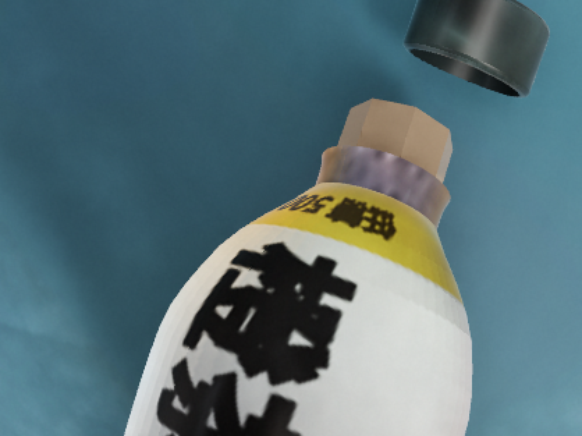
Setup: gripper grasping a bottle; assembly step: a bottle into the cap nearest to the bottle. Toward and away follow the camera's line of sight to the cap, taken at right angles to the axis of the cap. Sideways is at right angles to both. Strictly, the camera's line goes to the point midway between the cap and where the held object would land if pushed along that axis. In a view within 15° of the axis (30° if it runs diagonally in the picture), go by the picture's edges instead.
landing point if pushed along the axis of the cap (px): (427,57)
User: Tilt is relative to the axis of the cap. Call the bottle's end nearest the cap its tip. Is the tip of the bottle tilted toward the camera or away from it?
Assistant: away
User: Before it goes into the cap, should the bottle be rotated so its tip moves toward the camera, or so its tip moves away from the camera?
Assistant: It should be rotated so its tip moves toward the camera.
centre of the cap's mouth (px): (464,72)
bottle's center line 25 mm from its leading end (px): (368,229)
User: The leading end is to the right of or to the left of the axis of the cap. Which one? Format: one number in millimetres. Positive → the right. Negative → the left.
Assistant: -8.7
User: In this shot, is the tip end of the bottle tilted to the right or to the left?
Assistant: It's tilted to the left.
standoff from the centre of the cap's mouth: 17.4 mm
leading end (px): (402,128)
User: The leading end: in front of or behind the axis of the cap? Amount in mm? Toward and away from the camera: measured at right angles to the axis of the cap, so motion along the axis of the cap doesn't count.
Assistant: Hard to tell from this view: probably between 2.0 mm in front and 9.0 mm behind. I'd look again from closer, or from another side.
